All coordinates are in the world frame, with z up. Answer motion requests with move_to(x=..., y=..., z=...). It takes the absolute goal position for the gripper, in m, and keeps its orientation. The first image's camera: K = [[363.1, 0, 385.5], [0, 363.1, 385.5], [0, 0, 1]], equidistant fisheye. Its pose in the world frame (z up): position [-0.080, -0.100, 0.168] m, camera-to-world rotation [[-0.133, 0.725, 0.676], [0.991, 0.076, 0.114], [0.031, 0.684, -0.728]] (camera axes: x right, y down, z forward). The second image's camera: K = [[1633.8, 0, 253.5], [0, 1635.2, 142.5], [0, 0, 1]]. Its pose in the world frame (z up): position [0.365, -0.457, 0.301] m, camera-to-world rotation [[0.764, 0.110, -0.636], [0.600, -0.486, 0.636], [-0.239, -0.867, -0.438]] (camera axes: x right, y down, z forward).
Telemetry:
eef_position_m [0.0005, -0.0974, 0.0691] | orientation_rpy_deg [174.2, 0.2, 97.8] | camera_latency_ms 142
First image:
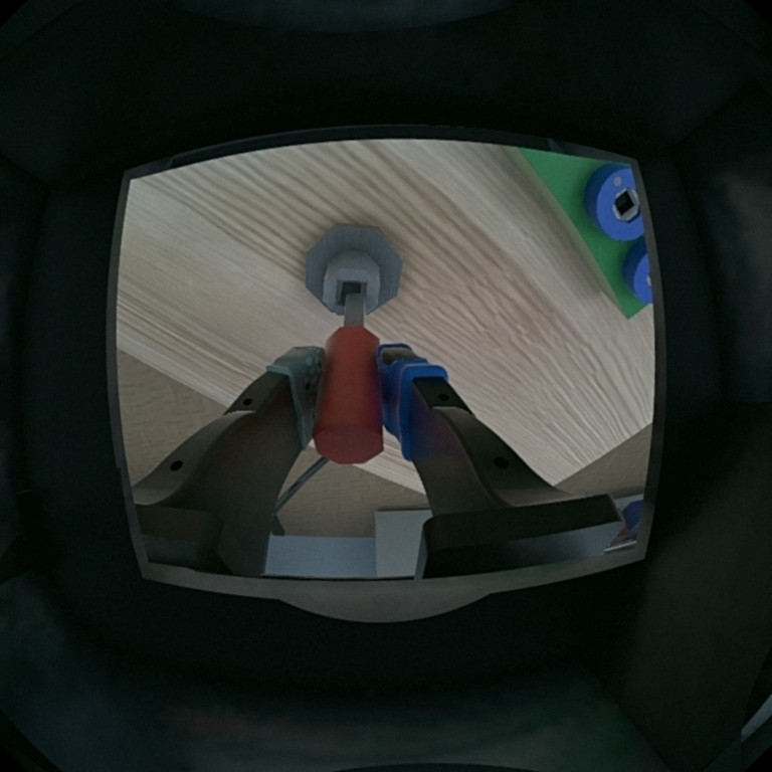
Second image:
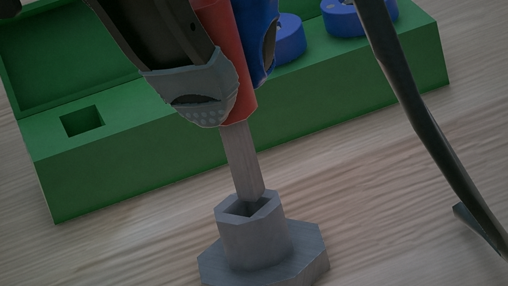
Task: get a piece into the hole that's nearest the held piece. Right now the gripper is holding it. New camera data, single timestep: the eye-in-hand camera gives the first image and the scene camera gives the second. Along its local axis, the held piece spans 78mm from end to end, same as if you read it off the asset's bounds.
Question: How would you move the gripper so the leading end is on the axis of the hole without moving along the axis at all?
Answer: move_to(x=-0.0010, y=-0.0999, z=0.0691)
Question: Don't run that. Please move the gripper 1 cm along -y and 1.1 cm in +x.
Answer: move_to(x=0.0115, y=-0.1074, z=0.0691)
